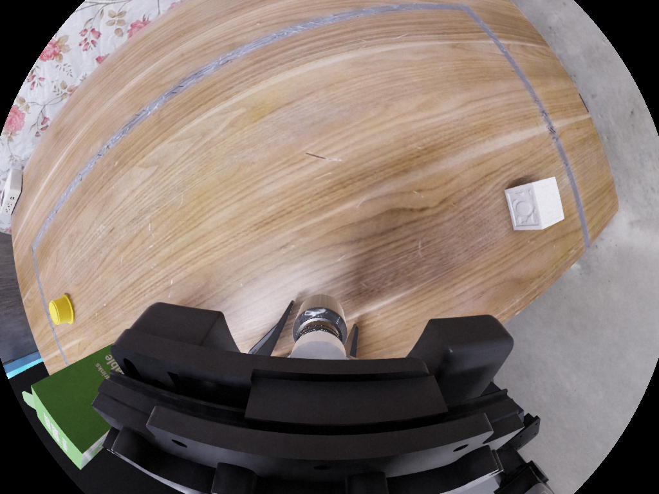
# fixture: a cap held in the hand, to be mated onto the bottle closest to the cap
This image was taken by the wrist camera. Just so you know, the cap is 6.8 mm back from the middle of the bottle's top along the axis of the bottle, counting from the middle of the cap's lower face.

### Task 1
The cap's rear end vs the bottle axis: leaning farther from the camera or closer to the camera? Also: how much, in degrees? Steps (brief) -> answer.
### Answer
If it were straight, the cap would be seen about 28° from end-on
It's seen about 24° from end-on
Its rear end leans 28 - 24 = 4° closer to the camera, so its leading end points farther from the camera
=> closer, 4 deg
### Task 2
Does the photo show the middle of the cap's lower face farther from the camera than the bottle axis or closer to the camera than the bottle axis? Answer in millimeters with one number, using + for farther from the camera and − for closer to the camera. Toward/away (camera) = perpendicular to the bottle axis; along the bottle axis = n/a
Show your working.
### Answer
Leading end at (319, 355), bottle at (318, 348)
Gap along the axis ≈ 6.8 mm
Pushed straight on, it lands at (319, 351)
Its miss has a component of 2.3 px farther from the camera
Scale that way ≈ 1.2 px/mm
Offset = 2.3 / 1.2 = 1.9 mm
=> 1.9
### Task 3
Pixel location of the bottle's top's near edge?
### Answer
(320, 328)
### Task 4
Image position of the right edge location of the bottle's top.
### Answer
(341, 350)
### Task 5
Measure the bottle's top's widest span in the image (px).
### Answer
46 px
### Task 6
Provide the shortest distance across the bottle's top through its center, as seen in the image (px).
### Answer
40 px
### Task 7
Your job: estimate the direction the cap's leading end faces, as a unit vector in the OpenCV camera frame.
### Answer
[0.00, 0.04, 1.00]
